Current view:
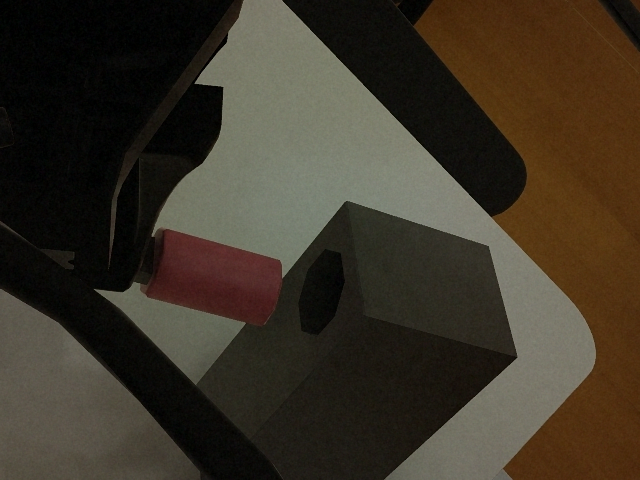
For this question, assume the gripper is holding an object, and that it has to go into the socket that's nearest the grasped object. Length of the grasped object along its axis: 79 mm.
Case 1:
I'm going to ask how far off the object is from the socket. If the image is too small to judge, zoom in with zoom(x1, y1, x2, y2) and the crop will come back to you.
zoom(120, 110, 440, 430)
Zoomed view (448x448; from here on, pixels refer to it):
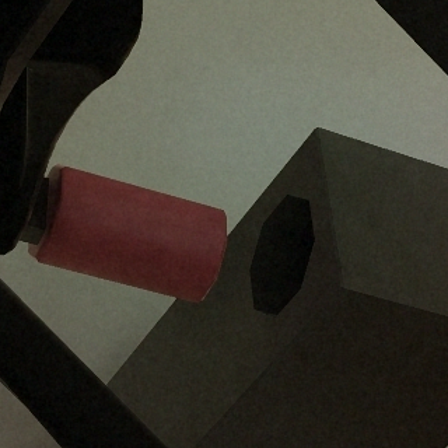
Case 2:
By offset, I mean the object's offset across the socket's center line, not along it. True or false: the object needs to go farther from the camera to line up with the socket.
False
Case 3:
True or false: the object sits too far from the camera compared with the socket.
True
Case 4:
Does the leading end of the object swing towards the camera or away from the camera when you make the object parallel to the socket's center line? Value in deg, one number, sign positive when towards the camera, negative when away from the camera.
-6.6
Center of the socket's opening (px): [281, 255]
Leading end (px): [209, 255]
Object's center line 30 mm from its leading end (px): [67, 217]
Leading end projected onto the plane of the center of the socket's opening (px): [262, 269]
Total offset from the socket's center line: 7 mm
